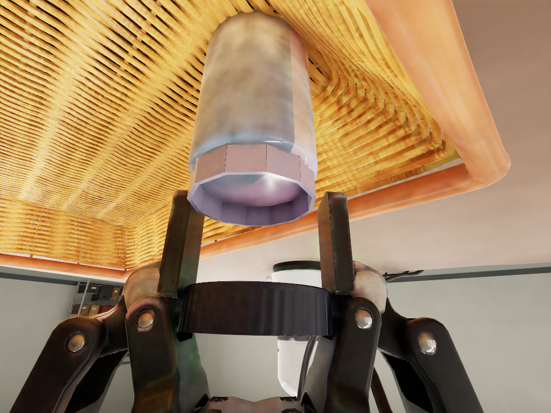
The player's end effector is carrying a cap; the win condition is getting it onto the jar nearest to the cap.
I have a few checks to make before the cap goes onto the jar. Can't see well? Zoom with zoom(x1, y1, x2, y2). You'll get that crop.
zoom(140, 110, 400, 370)
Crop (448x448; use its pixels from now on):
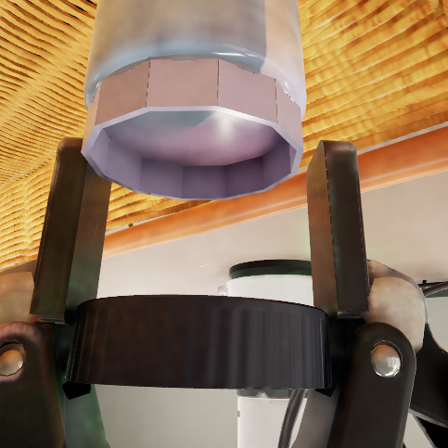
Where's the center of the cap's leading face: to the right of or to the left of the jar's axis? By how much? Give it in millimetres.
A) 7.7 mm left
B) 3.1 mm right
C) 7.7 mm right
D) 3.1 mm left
B
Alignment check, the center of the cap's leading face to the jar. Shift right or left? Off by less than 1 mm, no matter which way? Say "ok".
Left
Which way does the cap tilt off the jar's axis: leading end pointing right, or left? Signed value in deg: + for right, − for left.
1.3
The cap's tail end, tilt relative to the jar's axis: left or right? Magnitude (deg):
1.3 degrees left
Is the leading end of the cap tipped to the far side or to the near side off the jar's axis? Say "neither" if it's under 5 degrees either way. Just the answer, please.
neither
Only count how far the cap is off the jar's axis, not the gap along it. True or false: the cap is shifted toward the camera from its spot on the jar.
False
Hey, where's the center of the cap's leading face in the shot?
(204, 312)
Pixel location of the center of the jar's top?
(194, 164)
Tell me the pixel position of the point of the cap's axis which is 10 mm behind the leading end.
(201, 363)
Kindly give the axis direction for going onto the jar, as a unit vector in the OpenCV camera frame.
[0.00, -0.91, 0.42]
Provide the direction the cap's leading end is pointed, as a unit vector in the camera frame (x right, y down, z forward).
[0.02, -0.91, 0.42]
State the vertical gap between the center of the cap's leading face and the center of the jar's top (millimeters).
28.2
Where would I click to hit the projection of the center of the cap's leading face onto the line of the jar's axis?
(189, 303)
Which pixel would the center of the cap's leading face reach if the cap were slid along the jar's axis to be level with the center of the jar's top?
(207, 189)
